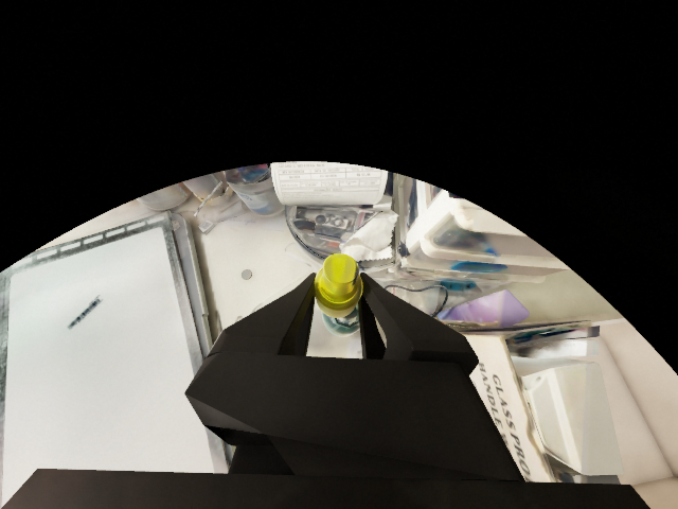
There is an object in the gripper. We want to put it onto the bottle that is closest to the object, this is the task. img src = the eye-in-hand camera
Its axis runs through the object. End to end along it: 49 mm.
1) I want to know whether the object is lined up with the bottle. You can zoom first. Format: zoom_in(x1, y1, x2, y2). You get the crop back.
zoom_in(270, 240, 380, 350)
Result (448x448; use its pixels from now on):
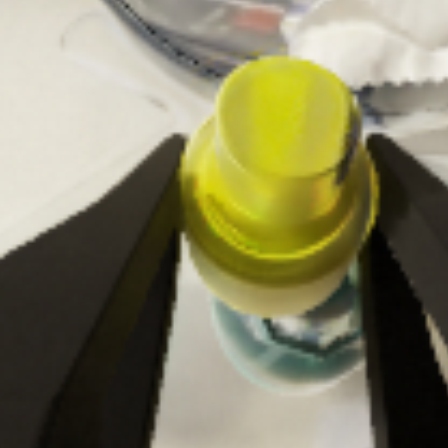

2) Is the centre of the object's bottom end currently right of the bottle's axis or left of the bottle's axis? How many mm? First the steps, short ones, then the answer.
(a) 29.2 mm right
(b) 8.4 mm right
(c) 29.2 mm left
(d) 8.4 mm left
Leading end at (270, 228), bottle at (316, 284)
Gap along the axis ≈ 9.0 mm
Pushed straight on, it lands at (268, 237)
Its miss has a component of 47.9 px left
Scale that way ≈ 5.71 px/mm
Offset = 47.9 / 5.71 = 8.4 mm
Final answer: d

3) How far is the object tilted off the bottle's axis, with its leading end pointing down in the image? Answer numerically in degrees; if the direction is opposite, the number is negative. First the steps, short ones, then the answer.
Leading end at (270, 228)
30 mm back along its center line: (279, 170)
If it were straight, that would be at (281, 192)
The difference has a component of 22.0 px up in the image
At about 7.45 px/mm, that's 22.0 / 7.45 = 3.0 mm
Its rear end leans asin(3.0 / 30) = 6° that way, so its leading end points down in the image
Final answer: 6

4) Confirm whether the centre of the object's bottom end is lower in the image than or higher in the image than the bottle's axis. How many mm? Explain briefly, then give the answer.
Leading end at (270, 228), bottle at (316, 284)
Gap along the axis ≈ 9.0 mm
Pushed straight on, it lands at (268, 237)
Its miss has a component of 47.5 px up in the image
Scale that way ≈ 5.85 px/mm
Offset = 47.5 / 5.85 = 8.1 mm
Final answer: higher, 8.1 mm

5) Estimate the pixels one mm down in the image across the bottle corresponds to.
6.0
